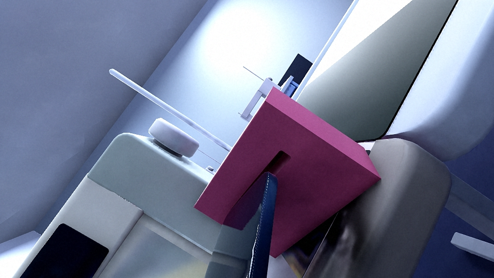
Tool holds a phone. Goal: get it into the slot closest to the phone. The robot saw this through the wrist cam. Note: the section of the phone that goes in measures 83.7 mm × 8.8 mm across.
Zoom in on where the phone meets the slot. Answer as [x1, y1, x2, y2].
[190, 88, 380, 278]
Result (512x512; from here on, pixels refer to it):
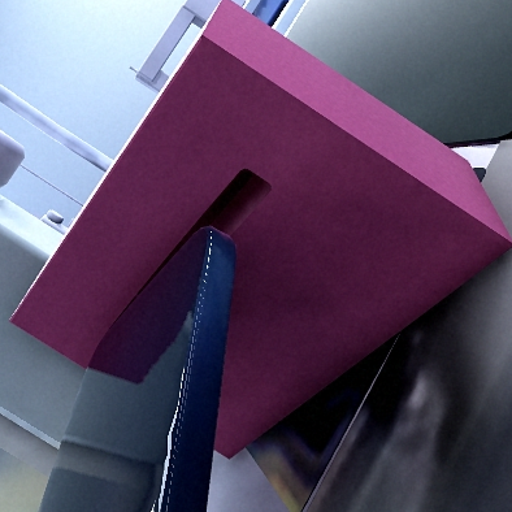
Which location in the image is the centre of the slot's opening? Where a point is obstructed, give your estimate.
(178, 268)
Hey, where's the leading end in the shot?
(156, 291)
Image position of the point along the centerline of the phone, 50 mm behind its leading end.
(114, 464)
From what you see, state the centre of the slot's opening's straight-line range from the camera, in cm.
17.8 cm
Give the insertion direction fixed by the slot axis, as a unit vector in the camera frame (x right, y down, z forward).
[0.23, -0.44, 0.87]
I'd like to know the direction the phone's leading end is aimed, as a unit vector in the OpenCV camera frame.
[0.20, -0.58, 0.79]
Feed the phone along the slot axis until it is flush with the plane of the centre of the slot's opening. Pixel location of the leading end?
(163, 271)
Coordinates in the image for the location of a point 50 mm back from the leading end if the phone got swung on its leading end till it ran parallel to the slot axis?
(105, 442)
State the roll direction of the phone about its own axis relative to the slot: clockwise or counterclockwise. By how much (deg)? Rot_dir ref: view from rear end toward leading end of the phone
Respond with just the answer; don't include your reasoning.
Counterclockwise, 1 degree
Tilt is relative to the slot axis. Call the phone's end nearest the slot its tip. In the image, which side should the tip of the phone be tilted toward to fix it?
Right
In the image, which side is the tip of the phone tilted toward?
Left
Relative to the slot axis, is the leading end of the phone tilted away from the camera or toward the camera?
Toward
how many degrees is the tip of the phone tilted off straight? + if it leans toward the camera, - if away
+9°
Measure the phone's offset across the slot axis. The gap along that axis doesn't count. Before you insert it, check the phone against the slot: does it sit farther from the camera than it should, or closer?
Farther
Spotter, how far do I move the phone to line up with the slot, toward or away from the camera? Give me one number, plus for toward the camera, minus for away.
+3 mm
